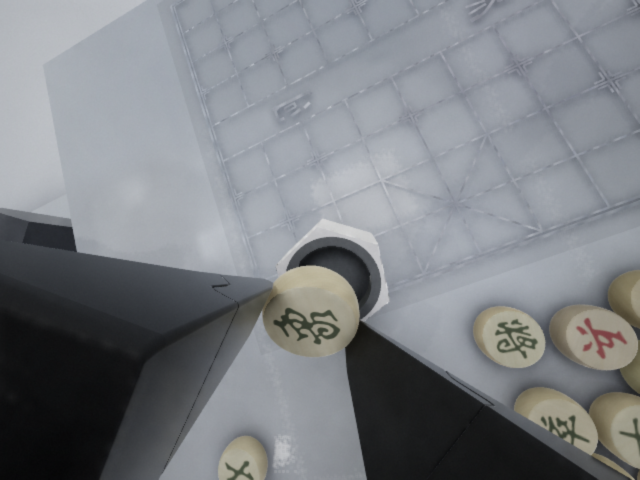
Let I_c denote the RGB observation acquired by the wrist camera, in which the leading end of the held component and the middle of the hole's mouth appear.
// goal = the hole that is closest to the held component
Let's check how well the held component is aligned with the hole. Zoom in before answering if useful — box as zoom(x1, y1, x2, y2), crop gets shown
zoom(220, 210, 400, 390)
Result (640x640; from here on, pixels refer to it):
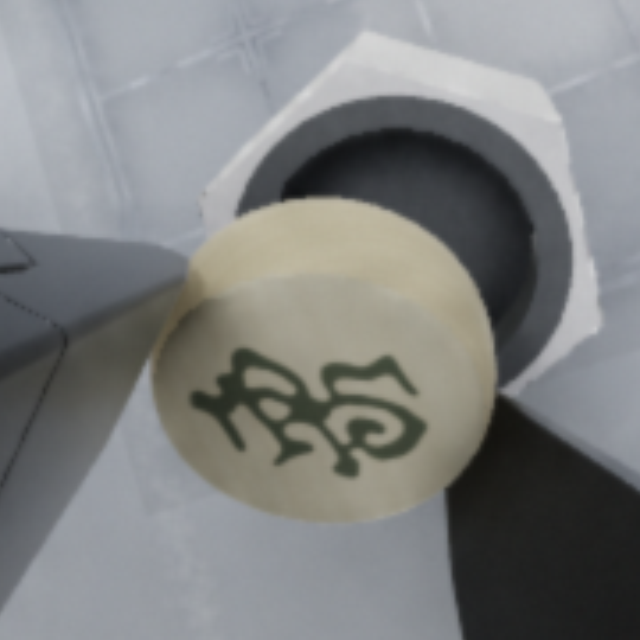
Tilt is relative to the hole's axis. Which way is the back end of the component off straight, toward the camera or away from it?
Away from the camera, by 12.1°.
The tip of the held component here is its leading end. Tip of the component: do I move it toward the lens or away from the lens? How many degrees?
Away from the lens, 12.1°
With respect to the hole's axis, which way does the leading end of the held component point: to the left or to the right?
Left
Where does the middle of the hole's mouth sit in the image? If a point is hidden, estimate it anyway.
(398, 262)
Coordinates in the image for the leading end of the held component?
(330, 322)
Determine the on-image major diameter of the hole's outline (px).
277
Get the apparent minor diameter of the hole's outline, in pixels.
256
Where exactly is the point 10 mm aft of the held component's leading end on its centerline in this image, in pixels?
(321, 385)
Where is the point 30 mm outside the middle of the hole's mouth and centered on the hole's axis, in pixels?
(382, 378)
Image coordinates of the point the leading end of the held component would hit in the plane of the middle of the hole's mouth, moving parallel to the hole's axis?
(349, 256)
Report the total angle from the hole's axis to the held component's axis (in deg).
12.8
